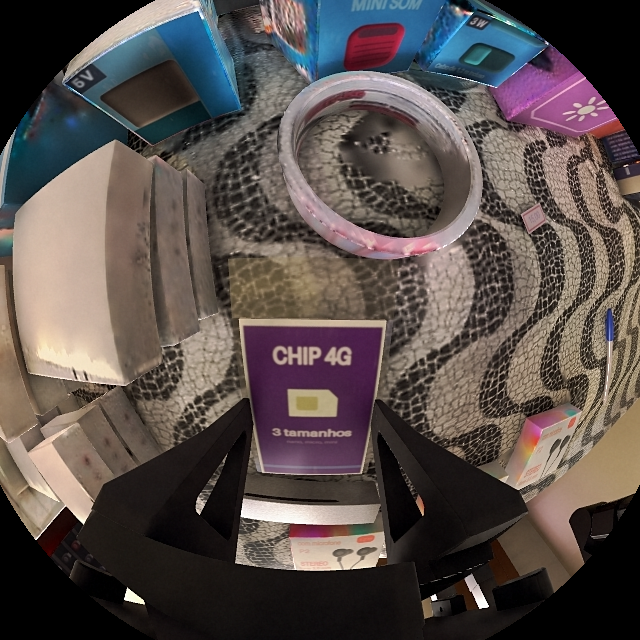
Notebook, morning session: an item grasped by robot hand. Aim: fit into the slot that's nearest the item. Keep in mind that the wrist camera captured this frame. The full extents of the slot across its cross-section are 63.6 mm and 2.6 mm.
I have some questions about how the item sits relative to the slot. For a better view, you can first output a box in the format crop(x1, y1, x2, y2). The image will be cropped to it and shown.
crop(70, 210, 460, 600)
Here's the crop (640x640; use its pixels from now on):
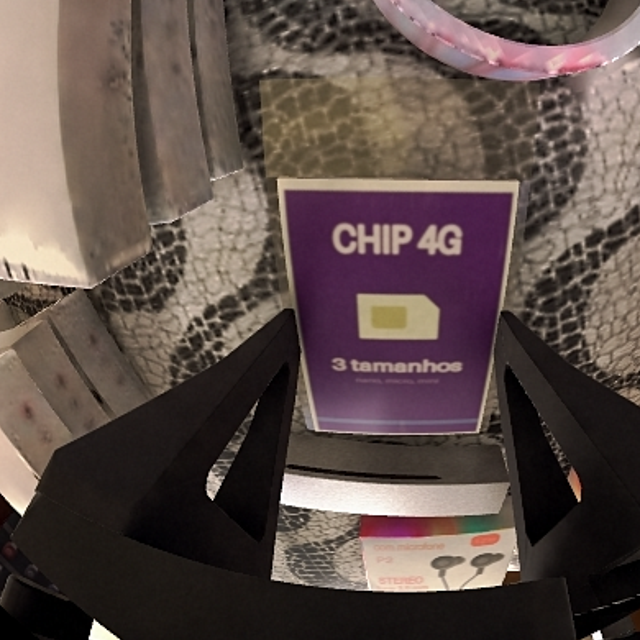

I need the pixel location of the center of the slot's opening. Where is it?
(362, 474)

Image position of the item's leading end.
(397, 432)

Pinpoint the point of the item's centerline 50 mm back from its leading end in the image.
(397, 324)

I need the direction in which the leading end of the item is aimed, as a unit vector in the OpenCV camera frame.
[-0.02, 0.95, 0.31]

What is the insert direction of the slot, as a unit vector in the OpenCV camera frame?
[-0.07, 0.98, 0.17]

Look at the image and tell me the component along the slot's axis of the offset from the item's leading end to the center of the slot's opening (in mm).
30.2 mm

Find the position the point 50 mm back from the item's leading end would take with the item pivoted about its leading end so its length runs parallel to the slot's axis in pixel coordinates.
(407, 311)

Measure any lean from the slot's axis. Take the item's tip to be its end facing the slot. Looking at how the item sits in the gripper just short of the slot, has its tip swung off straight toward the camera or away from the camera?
Its tip has swung 8° away from the camera.

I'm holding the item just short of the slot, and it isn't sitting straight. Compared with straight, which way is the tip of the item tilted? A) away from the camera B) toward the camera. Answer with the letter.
A

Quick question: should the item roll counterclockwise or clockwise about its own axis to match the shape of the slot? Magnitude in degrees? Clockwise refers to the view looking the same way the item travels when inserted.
0°

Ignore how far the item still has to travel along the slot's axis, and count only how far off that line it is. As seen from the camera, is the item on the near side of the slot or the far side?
near

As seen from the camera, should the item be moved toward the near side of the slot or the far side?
far

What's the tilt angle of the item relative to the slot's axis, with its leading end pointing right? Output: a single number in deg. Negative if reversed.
+3

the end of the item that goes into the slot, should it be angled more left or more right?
left
